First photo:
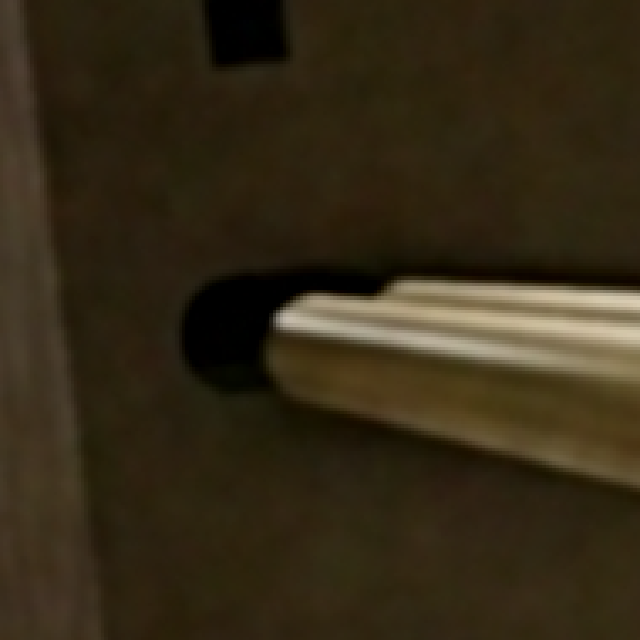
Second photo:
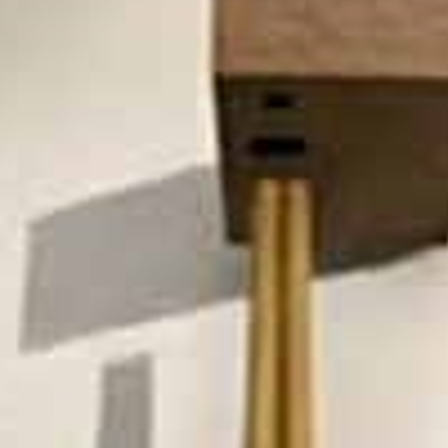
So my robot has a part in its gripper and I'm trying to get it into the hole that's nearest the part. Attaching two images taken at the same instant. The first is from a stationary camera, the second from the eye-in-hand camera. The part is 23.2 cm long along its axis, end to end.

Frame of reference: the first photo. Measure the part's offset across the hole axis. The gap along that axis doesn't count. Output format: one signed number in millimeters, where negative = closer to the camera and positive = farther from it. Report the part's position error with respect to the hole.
1

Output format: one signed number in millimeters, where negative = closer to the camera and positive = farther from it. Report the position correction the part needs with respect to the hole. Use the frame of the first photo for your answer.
-1
